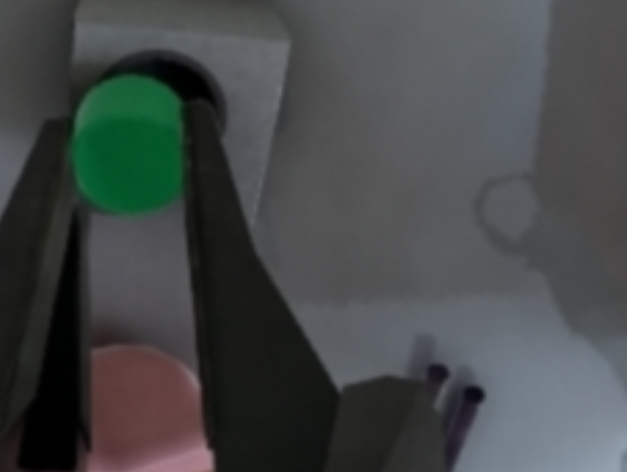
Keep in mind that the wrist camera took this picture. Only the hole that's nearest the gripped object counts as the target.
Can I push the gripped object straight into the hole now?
No. Swing the gripped object's rear end 7° to the near side, pivoting on its leading end. Shift the gripped object 5 mm right. Then push it straight in.
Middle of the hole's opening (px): (157, 118)
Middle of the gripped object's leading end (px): (132, 126)
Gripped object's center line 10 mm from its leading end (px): (129, 159)
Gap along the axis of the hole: 4 mm
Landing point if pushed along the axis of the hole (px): (133, 117)
